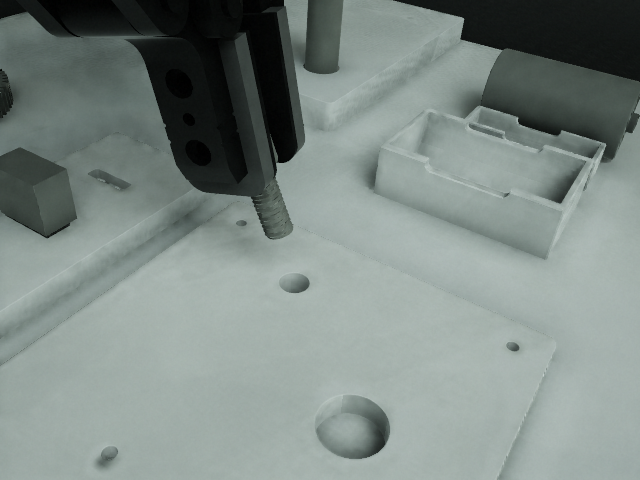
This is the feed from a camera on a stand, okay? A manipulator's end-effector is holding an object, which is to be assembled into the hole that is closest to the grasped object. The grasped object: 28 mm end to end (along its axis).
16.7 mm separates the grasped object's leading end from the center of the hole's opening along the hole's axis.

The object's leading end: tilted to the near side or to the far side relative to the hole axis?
near side
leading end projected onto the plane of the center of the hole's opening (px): (278, 278)
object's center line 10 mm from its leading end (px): (267, 200)
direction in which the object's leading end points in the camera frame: [0.28, 0.83, 0.49]
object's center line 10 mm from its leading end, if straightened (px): (280, 201)
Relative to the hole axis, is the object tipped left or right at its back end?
left
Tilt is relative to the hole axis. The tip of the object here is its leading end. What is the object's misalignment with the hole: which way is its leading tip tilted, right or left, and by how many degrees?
Right, 19 degrees
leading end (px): (279, 231)
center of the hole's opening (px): (294, 282)
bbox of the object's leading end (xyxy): [265, 224, 293, 240]
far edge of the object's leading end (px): (280, 224)
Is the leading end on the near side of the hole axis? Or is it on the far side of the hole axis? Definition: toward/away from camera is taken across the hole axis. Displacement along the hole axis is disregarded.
far side
